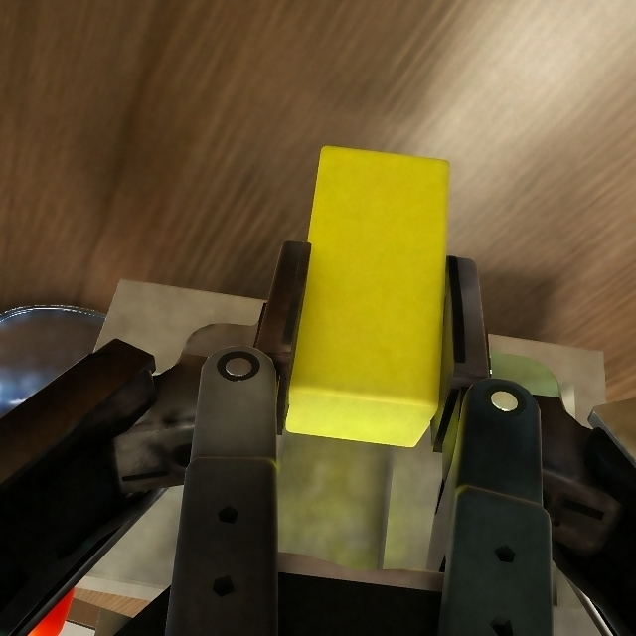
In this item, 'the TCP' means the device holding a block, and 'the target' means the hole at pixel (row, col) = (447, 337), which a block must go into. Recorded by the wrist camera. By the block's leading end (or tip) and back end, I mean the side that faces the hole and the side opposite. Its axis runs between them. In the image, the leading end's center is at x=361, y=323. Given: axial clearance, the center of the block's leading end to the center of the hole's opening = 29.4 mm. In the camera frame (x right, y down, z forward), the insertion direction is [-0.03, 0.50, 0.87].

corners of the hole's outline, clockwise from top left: x=300, y=340, x=404, y=356, x=381, y=575, x=258, y=554
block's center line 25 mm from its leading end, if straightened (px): x=371, y=265
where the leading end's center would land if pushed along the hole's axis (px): x=352, y=374
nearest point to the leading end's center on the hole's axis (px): x=344, y=405
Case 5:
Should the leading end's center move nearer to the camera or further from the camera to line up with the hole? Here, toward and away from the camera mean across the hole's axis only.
nearer
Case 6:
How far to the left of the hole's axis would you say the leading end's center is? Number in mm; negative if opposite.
-0.9
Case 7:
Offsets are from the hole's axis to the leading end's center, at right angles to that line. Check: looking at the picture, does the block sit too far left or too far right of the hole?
Too far right
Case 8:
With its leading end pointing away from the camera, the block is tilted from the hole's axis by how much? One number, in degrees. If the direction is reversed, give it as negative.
4
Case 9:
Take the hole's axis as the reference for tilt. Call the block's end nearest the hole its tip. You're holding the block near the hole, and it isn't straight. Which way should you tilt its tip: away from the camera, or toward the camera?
toward
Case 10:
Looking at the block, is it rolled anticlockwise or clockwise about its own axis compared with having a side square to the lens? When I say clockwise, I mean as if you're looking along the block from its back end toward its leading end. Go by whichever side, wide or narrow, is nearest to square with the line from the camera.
anticlockwise
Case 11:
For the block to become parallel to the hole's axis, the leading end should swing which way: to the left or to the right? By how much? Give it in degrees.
right, 1 deg
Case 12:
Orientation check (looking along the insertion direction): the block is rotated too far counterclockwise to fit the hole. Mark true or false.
True
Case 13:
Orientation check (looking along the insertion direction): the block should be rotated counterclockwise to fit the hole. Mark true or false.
False
